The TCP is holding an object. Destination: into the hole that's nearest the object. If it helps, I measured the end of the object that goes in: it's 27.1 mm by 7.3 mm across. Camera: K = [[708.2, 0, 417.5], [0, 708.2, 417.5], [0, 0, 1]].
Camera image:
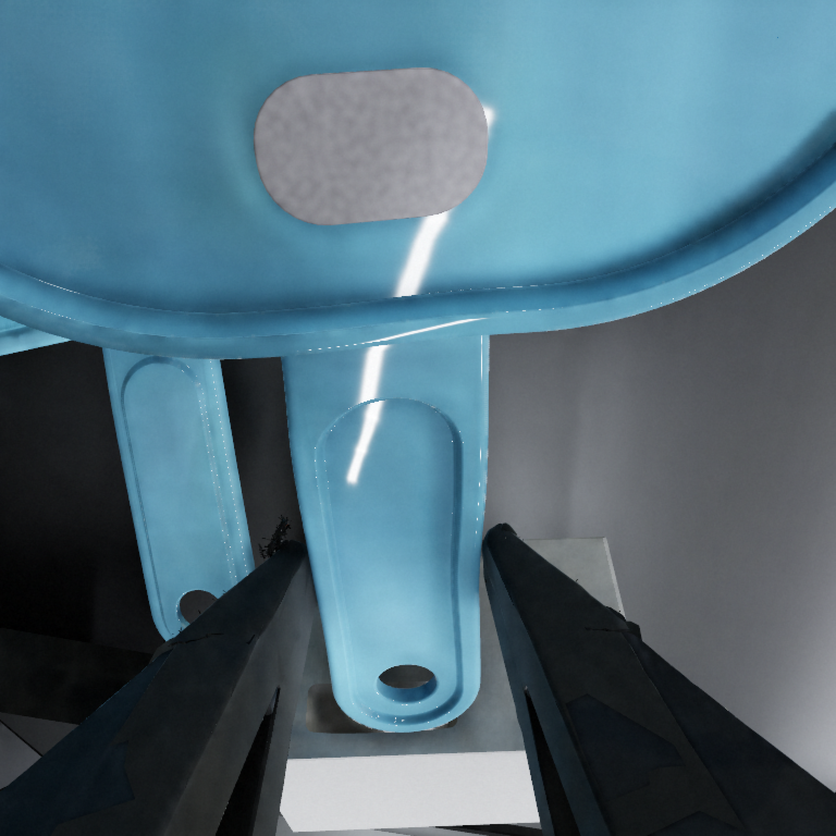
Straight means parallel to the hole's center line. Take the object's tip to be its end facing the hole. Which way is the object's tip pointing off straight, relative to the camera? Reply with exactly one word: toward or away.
toward

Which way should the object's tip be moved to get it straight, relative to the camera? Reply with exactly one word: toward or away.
away

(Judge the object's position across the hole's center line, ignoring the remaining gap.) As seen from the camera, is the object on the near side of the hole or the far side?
near

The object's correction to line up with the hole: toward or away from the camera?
Away

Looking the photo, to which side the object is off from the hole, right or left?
Right

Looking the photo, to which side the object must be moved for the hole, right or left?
Left

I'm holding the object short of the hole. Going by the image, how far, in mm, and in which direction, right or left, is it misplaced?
4.8 mm, right
